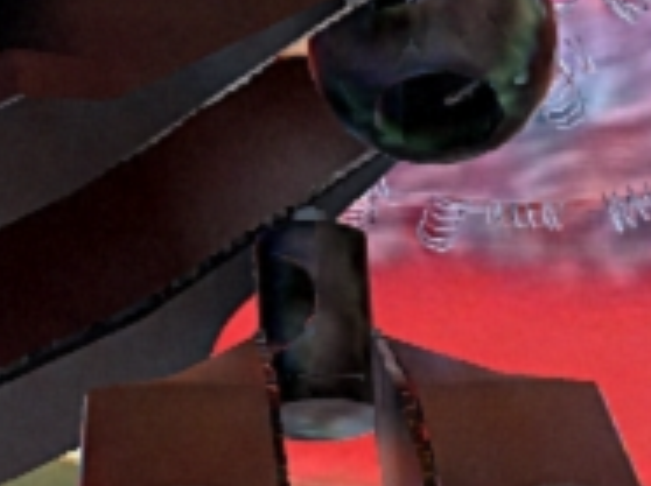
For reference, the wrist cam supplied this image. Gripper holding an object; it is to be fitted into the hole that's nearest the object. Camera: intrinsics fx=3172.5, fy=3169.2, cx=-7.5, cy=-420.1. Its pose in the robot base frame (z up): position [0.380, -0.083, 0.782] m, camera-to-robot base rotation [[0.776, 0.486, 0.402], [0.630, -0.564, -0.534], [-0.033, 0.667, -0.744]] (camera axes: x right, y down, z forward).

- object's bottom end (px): (308, 213)
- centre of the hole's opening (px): (439, 113)
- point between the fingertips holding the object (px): (315, 355)
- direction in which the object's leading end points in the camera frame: [0.00, -0.84, 0.55]
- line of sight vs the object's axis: 68 degrees
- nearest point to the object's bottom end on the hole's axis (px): (441, 135)
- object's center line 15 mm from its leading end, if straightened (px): (317, 390)
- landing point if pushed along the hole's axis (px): (307, 191)
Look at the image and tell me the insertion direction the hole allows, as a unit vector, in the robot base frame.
[0.00, 0.00, -1.00]
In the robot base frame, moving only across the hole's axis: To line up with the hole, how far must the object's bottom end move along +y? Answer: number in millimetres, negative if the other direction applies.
12.8
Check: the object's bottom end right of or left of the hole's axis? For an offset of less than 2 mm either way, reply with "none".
left
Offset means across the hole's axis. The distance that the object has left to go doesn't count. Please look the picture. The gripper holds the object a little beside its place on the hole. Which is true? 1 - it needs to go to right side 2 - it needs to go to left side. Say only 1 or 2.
1
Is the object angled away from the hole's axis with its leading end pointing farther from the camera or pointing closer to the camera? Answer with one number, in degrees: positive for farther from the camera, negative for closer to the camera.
-15
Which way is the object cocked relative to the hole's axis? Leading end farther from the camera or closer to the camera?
closer
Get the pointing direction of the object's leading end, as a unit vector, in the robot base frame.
[-0.19, 0.18, -0.97]
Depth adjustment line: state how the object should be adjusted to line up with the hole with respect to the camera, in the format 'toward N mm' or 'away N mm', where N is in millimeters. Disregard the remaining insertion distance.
toward 8.3 mm
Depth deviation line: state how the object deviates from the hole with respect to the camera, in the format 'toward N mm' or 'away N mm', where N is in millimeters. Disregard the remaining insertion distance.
away 8.3 mm
